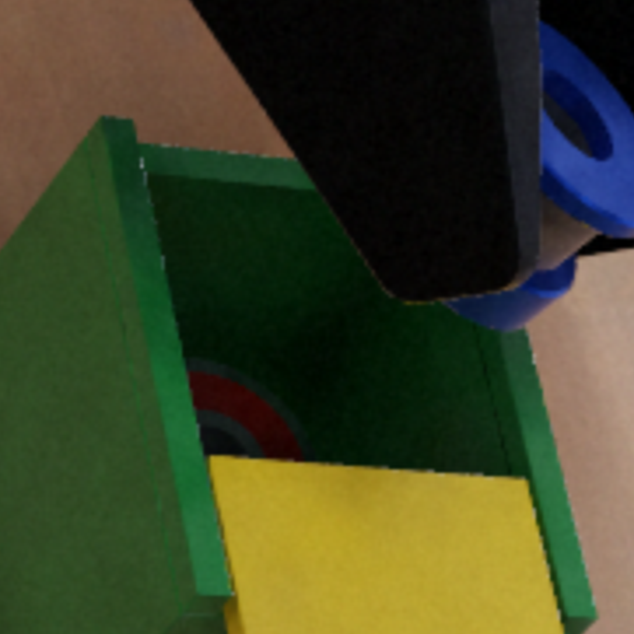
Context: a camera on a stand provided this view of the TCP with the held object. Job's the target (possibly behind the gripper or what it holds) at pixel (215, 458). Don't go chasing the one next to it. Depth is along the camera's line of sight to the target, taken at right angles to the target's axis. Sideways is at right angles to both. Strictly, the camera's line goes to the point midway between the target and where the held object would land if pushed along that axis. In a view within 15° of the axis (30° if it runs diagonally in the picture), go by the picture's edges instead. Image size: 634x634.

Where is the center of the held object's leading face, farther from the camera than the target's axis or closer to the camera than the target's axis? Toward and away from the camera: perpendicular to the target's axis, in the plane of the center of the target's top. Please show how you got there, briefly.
Bottom at [438, 223], target at [215, 458]
Gap along the axis ≈ 32.2 mm
Pushed straight on, it lands at [253, 443]
Its miss has a component of 36.1 px farther from the camera
Scale that way ≈ 9.54 px/mm
Offset = 36.1 / 9.54 = 3.8 mm
Final answer: farther
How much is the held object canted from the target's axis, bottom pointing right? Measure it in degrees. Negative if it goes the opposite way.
-10
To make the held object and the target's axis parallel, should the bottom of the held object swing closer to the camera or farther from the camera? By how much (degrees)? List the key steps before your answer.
Bottom at [438, 223]
10 mm back along its center line: [534, 146]
If it were straight, that would be at [500, 150]
The difference has a component of 33.3 px farther from the camera
At about 9.44 px/mm, that's 33.3 / 9.44 = 3.5 mm
Its top leans asin(3.5 / 10) = 20° that way, so its bottom points closer to the camera
Final answer: farther, 20°
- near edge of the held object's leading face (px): [408, 273]
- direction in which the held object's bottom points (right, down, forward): [-0.71, 0.58, 0.39]
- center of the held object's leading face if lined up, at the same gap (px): [399, 238]
